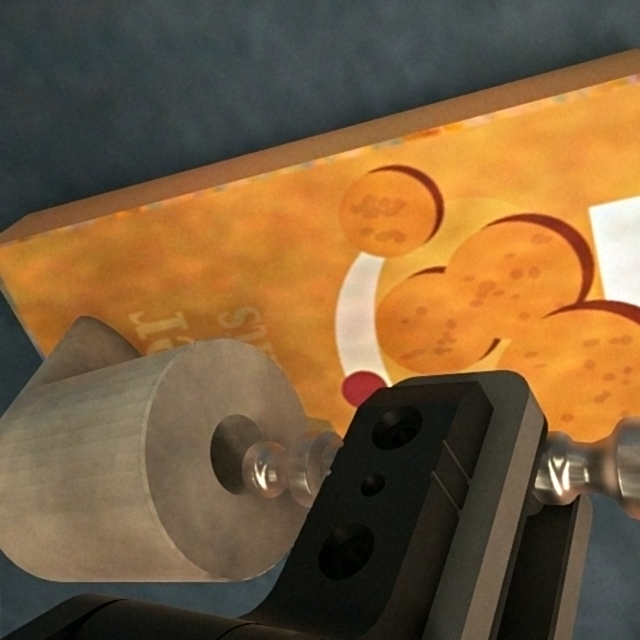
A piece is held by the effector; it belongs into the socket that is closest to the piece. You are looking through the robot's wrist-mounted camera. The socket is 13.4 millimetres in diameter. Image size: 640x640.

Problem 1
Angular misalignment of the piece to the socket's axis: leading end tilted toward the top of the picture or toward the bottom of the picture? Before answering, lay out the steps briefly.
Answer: Leading end at (255, 469)
50 mm back along its center line: (541, 467)
If it were straight, that would be at (538, 434)
The difference has a component of 33.7 px toward the bottom of the picture
At about 7.98 px/mm, that's 33.7 / 7.98 = 4.2 mm
Its rear end leans asin(4.2 / 50) = 5° that way, so its leading end points toward the top of the picture
So: up

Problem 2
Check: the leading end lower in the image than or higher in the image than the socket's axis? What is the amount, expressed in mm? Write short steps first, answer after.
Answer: Leading end at (255, 469), socket at (239, 454)
Gap along the axis ≈ 0.6 mm
Pushed straight in, it lands at (253, 469)
Its miss has a component of 17.1 px toward the bottom of the picture
Scale that way ≈ 6.03 px/mm
Offset = 17.1 / 6.03 = 2.8 mm
So: lower, 2.8 mm

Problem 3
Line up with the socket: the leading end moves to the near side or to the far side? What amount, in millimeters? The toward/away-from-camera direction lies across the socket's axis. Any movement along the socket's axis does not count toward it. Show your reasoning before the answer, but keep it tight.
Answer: Leading end at (255, 469), socket at (239, 454)
Gap along the axis ≈ 0.6 mm
Pushed straight in, it lands at (253, 469)
Its miss has a component of 11.5 px to the far side
Scale that way ≈ 4.14 px/mm
Offset = 11.5 / 4.14 = 2.8 mm
So: near side, 2.8 mm

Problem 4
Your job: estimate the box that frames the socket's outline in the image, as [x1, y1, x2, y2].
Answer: [210, 414, 266, 495]

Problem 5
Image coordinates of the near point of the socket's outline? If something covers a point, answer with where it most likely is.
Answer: (210, 457)

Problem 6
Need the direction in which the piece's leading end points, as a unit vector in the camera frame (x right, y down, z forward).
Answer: [-0.78, 0.13, 0.61]
